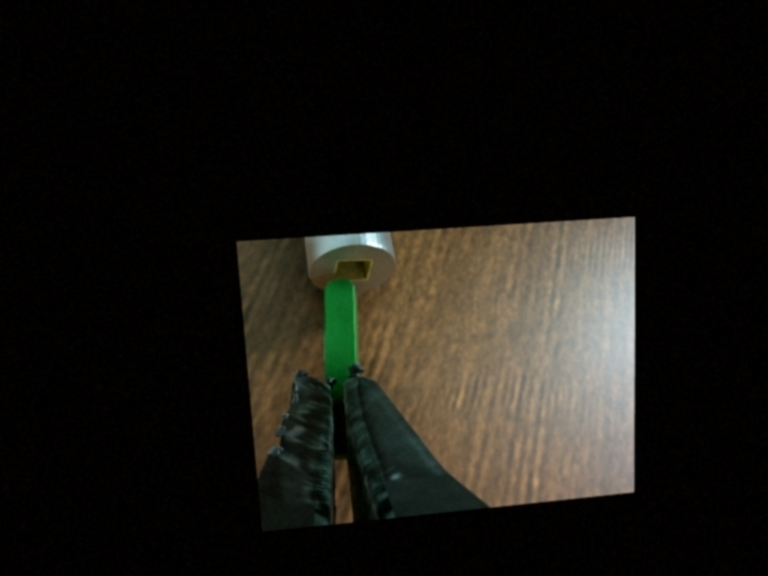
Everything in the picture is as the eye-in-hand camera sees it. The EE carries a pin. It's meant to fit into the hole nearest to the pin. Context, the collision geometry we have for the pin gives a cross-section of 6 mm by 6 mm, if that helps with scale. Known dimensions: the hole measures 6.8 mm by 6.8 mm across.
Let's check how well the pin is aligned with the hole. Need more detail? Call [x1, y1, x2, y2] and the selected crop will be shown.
[250, 220, 450, 420]
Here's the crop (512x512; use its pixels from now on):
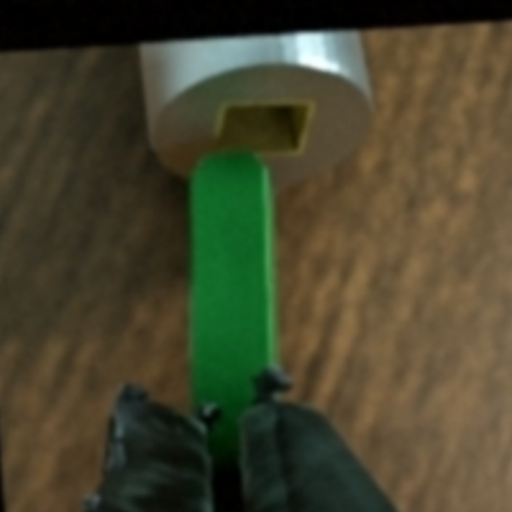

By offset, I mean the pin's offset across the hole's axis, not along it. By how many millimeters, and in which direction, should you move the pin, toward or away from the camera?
0.8 mm away from the camera

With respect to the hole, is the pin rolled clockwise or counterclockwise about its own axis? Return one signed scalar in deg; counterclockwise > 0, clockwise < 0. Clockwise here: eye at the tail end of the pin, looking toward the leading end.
14

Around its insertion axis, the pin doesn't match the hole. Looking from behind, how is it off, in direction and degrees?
Counter-clockwise by 14°

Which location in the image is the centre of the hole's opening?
(262, 129)

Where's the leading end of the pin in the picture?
(231, 163)

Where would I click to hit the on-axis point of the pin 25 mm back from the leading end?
(237, 456)

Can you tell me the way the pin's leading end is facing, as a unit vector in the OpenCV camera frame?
[-0.05, -0.84, 0.53]

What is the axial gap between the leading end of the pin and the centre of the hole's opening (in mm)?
3.3 mm

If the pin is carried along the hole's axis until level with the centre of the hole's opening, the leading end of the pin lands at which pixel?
(227, 128)

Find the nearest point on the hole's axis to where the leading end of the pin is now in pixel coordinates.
(267, 163)
